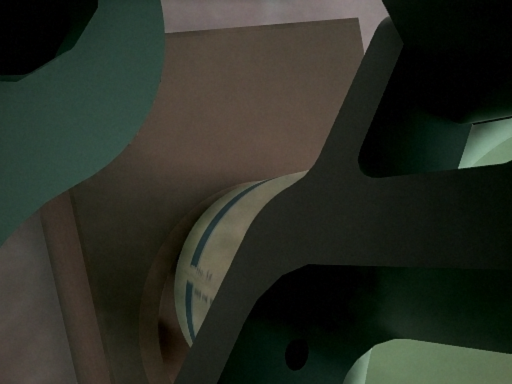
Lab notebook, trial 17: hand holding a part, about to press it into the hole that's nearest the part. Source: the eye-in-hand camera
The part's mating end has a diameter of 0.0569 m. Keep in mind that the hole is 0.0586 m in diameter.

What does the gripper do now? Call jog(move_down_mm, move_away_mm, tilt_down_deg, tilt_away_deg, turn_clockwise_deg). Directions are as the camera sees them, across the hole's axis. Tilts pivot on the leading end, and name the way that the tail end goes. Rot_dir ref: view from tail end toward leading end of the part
jog(7.7, 2.7, -3, 3, 0)
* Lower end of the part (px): [272, 282]
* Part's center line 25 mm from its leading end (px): [326, 301]
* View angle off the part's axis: 29°
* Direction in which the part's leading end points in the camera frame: [-0.44, -0.02, 0.90]
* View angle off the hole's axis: 32°
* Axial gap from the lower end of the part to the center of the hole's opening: 2.4 mm
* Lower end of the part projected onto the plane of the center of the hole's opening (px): [267, 281]
